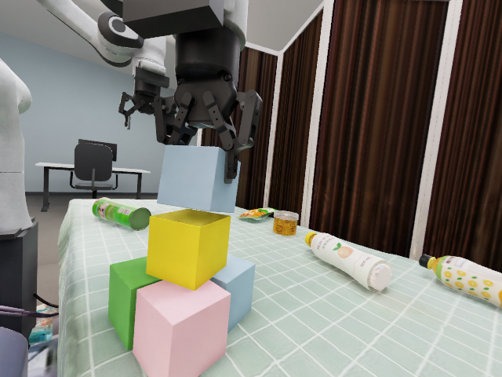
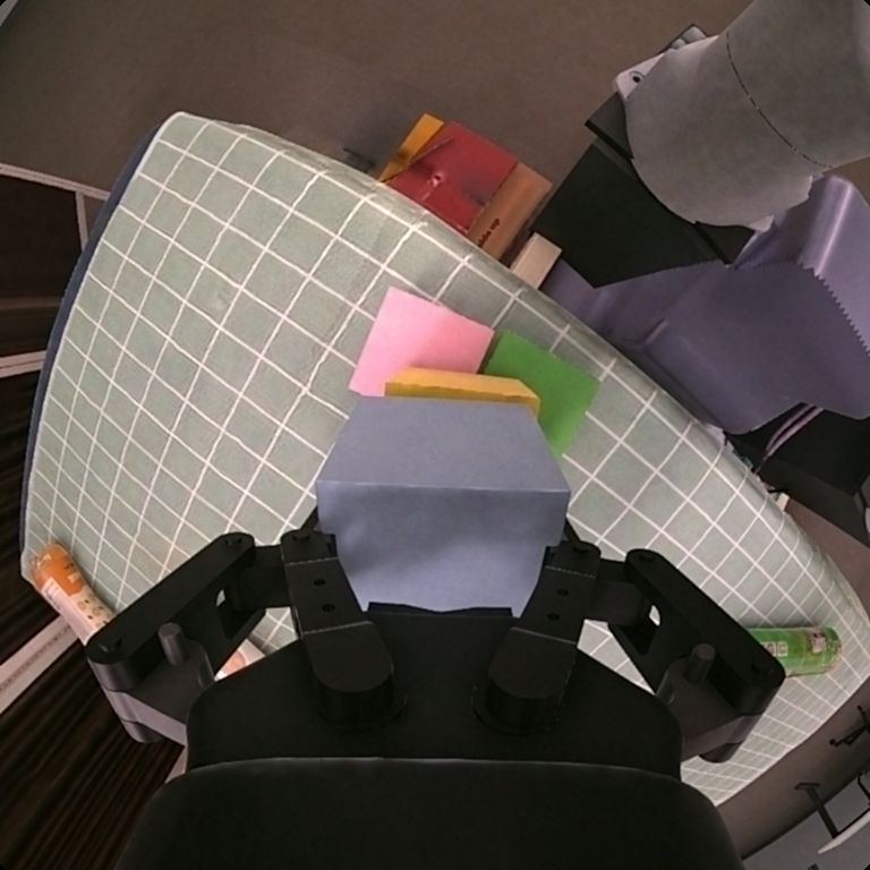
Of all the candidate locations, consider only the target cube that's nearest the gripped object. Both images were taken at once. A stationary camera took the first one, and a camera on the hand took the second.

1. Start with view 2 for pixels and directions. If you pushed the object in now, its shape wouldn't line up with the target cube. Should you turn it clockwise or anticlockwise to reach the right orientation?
Turn it clockwise.

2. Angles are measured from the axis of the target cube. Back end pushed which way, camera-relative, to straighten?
Toward the camera.

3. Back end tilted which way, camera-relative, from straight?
Away from the camera.

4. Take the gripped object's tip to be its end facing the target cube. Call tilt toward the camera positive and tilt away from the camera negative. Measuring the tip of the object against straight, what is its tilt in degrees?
+10°

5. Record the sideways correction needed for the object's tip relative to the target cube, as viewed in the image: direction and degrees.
Right, 2°

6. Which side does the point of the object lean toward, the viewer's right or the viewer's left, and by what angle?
The viewer's left, 2°

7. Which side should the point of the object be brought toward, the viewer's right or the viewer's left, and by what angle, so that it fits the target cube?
The viewer's right, 2°

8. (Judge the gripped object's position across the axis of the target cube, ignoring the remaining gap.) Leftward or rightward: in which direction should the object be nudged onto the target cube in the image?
Rightward

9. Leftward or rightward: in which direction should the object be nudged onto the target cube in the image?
Rightward
